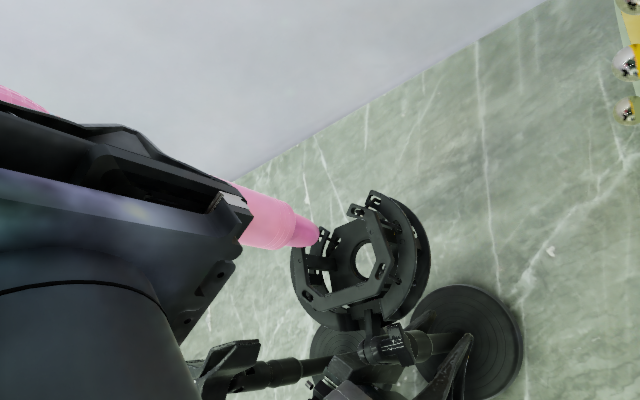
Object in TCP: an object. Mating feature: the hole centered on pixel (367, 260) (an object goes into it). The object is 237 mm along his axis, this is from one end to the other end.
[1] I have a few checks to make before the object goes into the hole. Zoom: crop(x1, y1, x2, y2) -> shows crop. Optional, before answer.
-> crop(220, 160, 390, 330)
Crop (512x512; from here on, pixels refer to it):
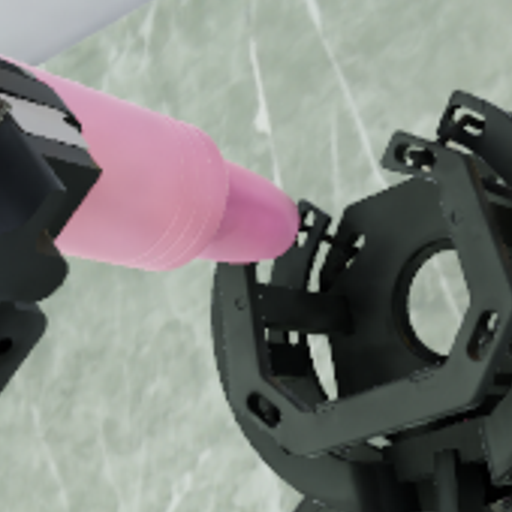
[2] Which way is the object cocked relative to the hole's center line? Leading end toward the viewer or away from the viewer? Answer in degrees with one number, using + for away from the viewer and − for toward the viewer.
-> 0
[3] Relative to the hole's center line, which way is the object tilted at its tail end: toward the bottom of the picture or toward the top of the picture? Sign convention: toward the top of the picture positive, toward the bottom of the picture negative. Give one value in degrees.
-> 1
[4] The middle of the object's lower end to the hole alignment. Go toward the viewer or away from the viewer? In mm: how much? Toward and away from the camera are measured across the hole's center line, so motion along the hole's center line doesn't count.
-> toward, 17.9 mm
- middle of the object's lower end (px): [273, 225]
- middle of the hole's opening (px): [444, 302]
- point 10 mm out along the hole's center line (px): [424, 297]
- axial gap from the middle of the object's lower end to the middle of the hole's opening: 53.5 mm
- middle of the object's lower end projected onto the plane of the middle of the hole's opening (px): [394, 256]
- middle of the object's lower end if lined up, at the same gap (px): [325, 276]
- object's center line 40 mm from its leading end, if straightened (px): [157, 196]
